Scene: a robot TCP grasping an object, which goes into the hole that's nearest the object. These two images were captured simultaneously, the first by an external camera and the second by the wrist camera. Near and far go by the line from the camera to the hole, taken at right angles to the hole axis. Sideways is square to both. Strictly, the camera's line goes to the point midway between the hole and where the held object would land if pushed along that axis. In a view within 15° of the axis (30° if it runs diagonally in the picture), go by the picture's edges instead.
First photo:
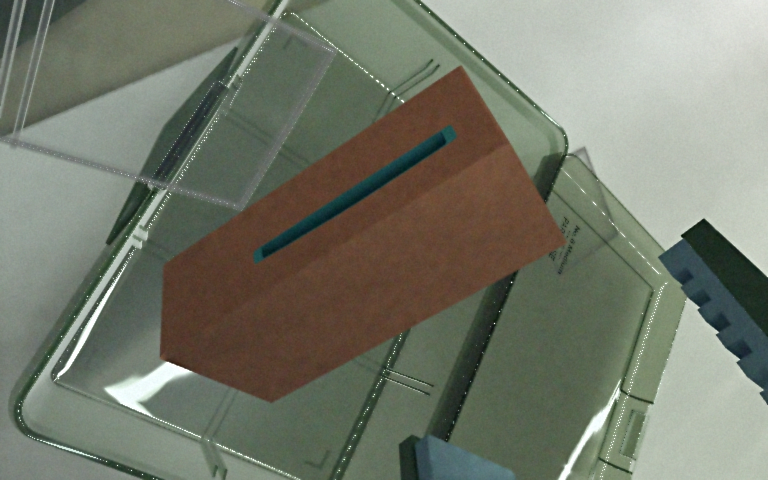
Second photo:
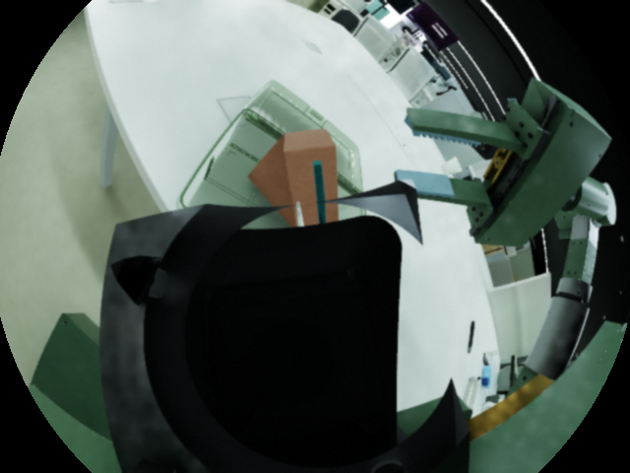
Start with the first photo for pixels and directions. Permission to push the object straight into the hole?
Not yet. Swing the object's rear end 23 degrees up in the image and 9 degrees toward the camera, pivoting on its leading end. Shift the object 15.5 mm toward the camera. Then slide it straight in.
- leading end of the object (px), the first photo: [285, 138]
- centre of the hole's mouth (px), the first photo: [348, 199]
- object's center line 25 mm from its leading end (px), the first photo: [179, 100]
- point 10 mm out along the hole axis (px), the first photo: [323, 175]
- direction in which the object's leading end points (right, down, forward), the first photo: [0.81, 0.22, 0.55]
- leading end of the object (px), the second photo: [301, 222]
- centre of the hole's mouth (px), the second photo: [321, 201]
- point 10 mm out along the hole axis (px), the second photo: [322, 209]
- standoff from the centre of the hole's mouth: 14.3 mm
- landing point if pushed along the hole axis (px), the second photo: [300, 210]
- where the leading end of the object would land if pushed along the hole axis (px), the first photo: [320, 172]
